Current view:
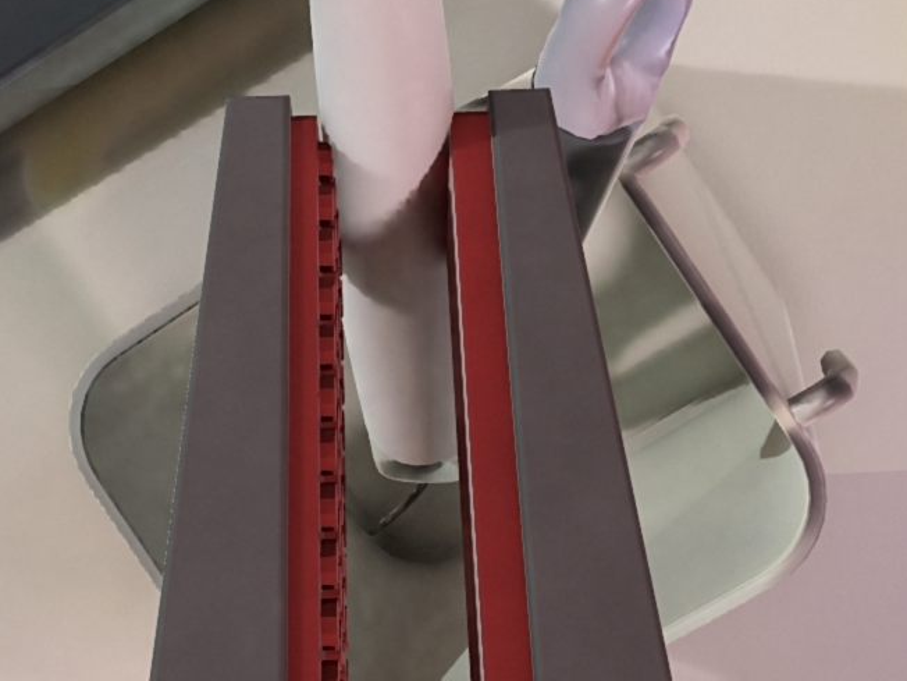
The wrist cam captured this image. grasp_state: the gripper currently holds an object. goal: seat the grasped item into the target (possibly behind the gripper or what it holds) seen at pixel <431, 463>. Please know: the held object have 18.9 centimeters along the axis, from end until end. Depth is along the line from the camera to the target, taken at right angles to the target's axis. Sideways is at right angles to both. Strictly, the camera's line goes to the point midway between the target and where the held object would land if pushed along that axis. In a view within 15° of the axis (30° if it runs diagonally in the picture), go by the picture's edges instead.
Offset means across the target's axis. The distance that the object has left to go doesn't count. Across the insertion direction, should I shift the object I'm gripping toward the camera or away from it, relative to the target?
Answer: I should shift it away from the camera.
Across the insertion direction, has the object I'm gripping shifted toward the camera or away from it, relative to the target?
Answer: It has shifted toward the camera.
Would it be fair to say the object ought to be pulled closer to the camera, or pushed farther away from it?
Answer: pushed
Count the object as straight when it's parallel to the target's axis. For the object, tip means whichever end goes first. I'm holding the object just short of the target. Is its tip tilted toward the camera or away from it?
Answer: Away from the camera.
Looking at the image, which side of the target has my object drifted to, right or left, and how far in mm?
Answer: Left, 0.7 mm
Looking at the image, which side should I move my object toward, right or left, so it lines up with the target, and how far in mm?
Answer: Right, 0.7 mm
